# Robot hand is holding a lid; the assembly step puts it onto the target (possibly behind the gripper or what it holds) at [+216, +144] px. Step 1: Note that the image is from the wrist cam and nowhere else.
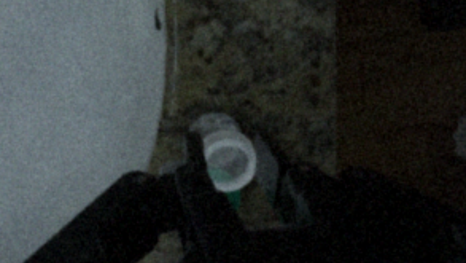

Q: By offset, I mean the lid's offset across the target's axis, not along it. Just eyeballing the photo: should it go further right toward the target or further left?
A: It should go further left.
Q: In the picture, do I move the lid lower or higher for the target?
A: Move it higher in the picture.
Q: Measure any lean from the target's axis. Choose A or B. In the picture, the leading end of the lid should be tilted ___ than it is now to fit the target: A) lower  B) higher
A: A
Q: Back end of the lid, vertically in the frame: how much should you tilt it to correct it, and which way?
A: 6°, up
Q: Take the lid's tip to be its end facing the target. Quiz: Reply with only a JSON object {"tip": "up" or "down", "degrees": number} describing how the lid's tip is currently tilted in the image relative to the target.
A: {"tip": "up", "degrees": 6}
